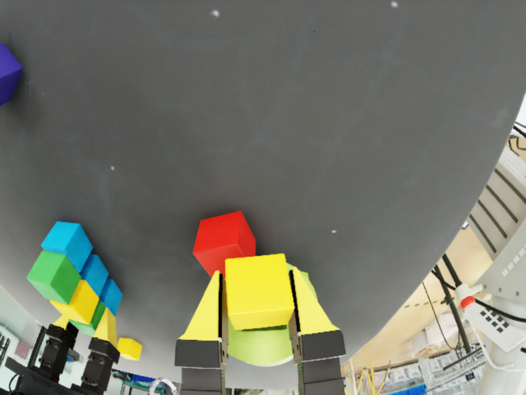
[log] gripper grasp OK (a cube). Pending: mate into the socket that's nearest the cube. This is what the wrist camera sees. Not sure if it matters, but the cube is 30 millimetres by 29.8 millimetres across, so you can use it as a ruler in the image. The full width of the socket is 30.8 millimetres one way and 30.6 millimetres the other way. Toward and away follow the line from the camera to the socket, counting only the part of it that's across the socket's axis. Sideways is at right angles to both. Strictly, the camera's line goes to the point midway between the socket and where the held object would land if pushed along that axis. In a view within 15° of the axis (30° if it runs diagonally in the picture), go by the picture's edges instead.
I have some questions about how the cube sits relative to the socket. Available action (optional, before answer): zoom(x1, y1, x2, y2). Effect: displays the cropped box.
zoom(220, 260, 320, 360)
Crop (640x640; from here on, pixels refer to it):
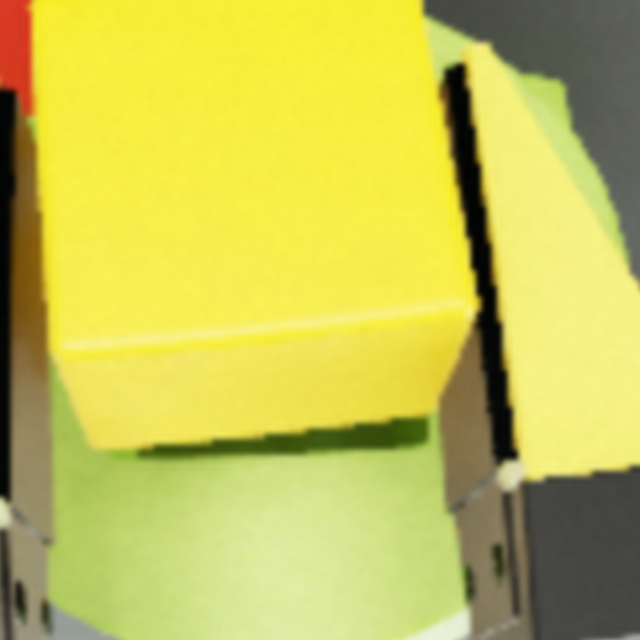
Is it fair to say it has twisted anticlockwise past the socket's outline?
Yes
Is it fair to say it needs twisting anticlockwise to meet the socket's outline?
No
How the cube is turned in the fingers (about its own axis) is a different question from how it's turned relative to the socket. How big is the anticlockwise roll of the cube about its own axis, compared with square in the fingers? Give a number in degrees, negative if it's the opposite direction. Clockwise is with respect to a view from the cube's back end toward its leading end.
6
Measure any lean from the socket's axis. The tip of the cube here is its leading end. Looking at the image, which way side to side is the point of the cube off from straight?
Left
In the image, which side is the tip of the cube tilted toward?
Left
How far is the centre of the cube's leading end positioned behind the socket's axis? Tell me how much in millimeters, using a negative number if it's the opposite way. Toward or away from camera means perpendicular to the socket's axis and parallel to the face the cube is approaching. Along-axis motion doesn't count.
-2
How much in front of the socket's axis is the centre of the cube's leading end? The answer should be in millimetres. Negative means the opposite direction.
2
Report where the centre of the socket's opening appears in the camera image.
[262, 307]
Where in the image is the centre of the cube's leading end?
[245, 277]
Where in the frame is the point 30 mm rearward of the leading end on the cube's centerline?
[243, 146]
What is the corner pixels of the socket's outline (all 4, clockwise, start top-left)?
[111, 172], [410, 155], [429, 446], [106, 459]
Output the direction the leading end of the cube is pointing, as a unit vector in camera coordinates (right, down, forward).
[-0.01, 0.68, 0.74]
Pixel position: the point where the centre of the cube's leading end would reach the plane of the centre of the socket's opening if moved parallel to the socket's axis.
[266, 327]
